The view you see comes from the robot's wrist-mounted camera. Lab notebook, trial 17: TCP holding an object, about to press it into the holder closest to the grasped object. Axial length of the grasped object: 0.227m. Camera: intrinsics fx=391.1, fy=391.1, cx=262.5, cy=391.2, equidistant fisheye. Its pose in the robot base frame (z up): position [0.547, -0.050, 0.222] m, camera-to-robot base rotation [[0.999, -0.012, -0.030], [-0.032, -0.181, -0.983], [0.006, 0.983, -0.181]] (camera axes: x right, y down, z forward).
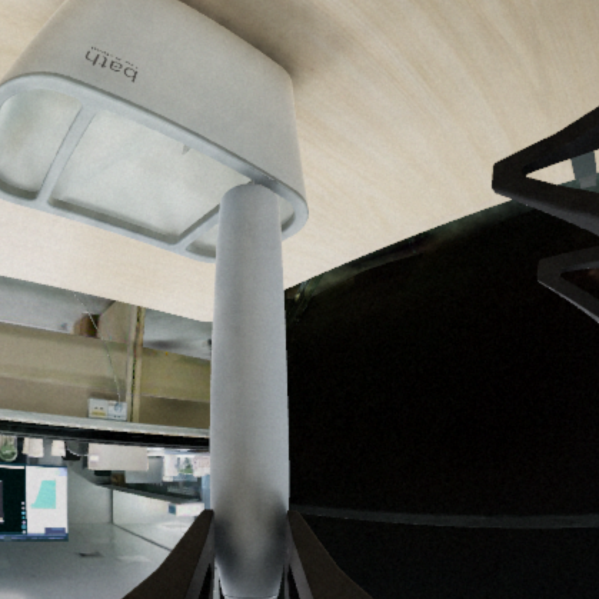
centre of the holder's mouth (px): [242, 233]
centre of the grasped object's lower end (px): [249, 202]
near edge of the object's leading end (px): [250, 181]
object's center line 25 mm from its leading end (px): [249, 248]
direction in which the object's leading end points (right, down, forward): [-0.01, -0.95, 0.31]
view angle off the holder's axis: 56 degrees
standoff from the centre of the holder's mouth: 5 mm
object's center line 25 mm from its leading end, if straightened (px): [249, 252]
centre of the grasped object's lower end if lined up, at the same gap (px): [242, 241]
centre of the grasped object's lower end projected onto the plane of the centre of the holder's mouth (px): [249, 194]
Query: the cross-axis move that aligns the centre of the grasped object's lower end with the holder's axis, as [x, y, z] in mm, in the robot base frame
[-5.2, -30.9, 0.0]
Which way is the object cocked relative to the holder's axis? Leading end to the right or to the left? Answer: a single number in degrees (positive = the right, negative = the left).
0
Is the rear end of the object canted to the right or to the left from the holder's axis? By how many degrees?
0 degrees
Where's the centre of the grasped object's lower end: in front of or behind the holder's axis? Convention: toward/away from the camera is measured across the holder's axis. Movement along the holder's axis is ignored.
in front
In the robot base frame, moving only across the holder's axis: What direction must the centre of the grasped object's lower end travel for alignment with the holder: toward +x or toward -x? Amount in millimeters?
5 mm -x
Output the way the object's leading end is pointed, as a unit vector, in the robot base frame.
[-0.01, -0.13, -0.99]
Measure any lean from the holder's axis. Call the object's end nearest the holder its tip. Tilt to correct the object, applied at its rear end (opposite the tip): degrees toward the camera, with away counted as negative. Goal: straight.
-7°
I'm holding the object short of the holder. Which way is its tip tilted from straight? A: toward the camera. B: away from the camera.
B
